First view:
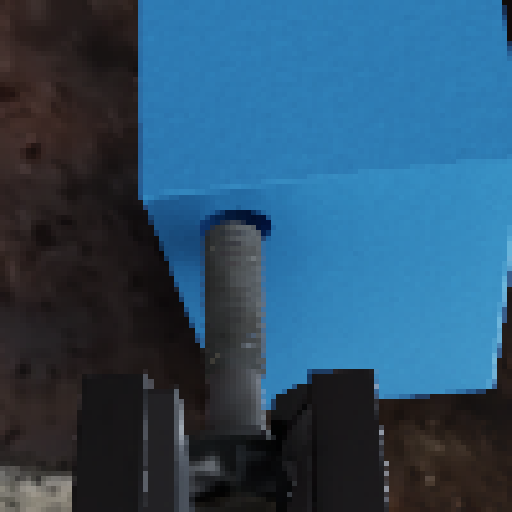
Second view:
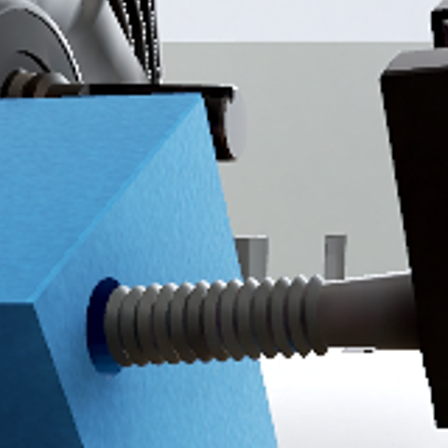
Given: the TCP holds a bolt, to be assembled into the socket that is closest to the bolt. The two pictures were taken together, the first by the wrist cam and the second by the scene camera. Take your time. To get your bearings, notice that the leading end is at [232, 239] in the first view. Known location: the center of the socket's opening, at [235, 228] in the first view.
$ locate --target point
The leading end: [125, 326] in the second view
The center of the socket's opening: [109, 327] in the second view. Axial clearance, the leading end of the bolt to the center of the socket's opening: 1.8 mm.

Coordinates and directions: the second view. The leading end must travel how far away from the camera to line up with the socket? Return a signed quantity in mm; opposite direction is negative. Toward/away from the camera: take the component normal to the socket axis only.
0.6
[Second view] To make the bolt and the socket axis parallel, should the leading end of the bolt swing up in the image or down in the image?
Up
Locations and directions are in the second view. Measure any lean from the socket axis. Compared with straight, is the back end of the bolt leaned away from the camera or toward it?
Toward the camera
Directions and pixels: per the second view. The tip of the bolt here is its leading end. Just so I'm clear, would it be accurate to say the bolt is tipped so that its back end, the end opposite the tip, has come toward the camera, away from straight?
Yes
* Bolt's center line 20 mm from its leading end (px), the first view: [234, 377]
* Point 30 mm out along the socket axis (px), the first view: [245, 445]
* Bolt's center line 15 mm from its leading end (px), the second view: [275, 318]
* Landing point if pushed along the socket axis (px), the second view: [106, 326]
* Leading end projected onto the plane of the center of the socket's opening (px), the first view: [232, 227]
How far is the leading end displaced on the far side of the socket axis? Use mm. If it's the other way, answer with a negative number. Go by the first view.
-0.3
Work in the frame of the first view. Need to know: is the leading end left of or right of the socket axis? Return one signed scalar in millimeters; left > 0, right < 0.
0.5
